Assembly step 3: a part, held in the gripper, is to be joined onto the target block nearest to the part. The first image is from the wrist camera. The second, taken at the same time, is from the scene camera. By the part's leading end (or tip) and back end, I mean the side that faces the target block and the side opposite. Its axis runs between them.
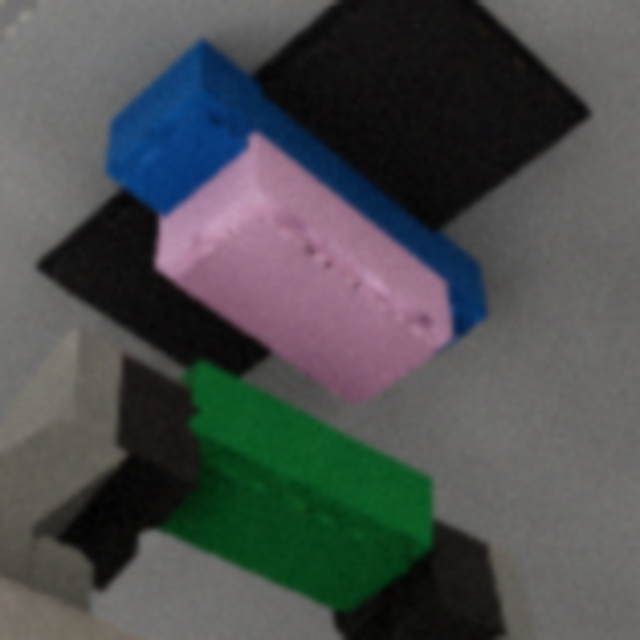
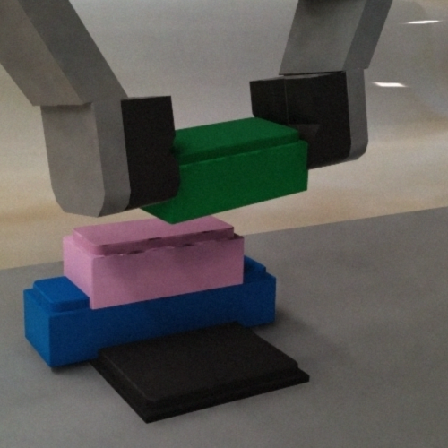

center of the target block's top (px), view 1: (310, 316)
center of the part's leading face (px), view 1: (281, 456)
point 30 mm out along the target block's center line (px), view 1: (319, 530)
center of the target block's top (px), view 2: (154, 227)
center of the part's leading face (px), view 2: (216, 194)
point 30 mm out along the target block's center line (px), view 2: (154, 73)
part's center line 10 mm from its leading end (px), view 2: (218, 142)
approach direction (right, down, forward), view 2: [-0.02, 0.97, 0.22]
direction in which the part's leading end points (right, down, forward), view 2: [-0.04, 0.95, 0.32]
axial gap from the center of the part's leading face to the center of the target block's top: 8.6 mm
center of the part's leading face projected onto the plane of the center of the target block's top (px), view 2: (215, 238)
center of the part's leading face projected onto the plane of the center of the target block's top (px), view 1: (279, 401)

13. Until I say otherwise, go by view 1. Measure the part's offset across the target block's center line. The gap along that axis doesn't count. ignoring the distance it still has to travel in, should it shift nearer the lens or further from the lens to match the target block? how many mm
nearer the lens, 13.5 mm

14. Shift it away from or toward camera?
Toward

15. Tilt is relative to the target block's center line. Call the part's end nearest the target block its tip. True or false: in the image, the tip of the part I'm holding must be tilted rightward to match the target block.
False

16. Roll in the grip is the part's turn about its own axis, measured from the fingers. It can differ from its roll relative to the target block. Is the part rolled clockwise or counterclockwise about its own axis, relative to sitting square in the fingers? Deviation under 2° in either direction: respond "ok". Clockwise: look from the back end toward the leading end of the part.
ok

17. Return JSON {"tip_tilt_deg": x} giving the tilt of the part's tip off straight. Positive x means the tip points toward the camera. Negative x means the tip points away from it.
{"tip_tilt_deg": 2.2}

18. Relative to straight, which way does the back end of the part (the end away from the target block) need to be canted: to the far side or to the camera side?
Camera side

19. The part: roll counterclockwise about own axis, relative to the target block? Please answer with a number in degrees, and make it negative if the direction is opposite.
10.1
